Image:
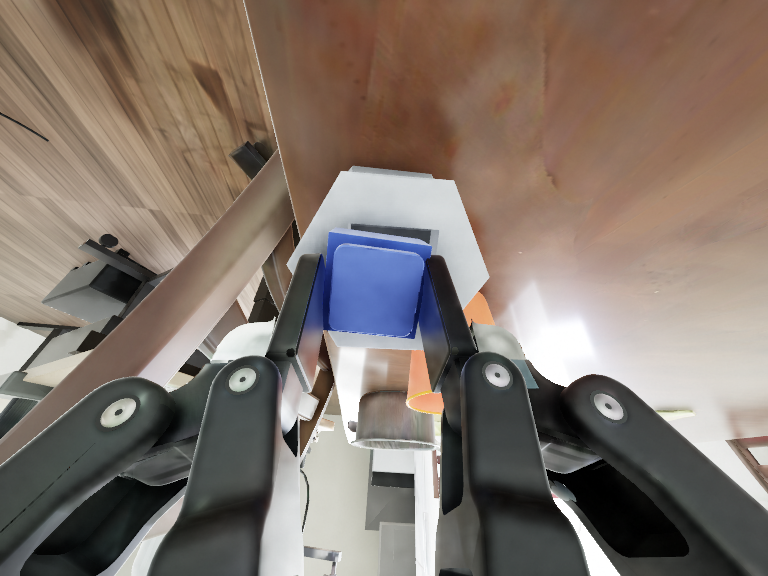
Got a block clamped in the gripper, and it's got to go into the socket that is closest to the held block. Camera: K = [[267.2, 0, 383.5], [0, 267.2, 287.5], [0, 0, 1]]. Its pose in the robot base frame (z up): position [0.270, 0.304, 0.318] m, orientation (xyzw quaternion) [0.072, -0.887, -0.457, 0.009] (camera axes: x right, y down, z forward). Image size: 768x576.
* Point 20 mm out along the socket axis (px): (394, 287)

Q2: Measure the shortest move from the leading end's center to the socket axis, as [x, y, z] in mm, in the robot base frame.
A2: [-6.7, -1.2, -0.9]

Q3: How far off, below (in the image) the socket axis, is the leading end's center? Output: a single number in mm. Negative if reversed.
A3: 0.6
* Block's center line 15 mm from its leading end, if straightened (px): (373, 287)
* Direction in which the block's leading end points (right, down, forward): [-0.07, -0.28, 0.96]
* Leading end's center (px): (373, 274)
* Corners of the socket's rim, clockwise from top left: (347, 223), (439, 229), (428, 314), (345, 309)
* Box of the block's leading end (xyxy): [327, 227, 420, 317]
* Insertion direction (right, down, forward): [-0.04, -0.31, 0.95]

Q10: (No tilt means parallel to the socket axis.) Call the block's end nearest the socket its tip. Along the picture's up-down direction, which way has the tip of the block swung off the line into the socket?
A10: Downward

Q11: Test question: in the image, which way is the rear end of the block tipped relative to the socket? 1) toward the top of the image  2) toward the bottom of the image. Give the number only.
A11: 1
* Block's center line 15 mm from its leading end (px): (374, 285)

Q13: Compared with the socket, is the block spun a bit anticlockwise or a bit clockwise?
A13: clockwise

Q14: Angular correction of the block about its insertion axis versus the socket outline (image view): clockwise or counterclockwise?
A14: counterclockwise
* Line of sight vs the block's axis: 14°

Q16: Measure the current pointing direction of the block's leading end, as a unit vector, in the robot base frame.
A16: [0.02, 0.62, -0.78]
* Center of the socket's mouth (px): (390, 271)

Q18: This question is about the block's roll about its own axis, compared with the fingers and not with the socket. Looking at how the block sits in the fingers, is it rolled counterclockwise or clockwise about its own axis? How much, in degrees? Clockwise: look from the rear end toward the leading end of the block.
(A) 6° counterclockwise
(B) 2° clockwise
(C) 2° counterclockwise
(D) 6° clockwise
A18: D
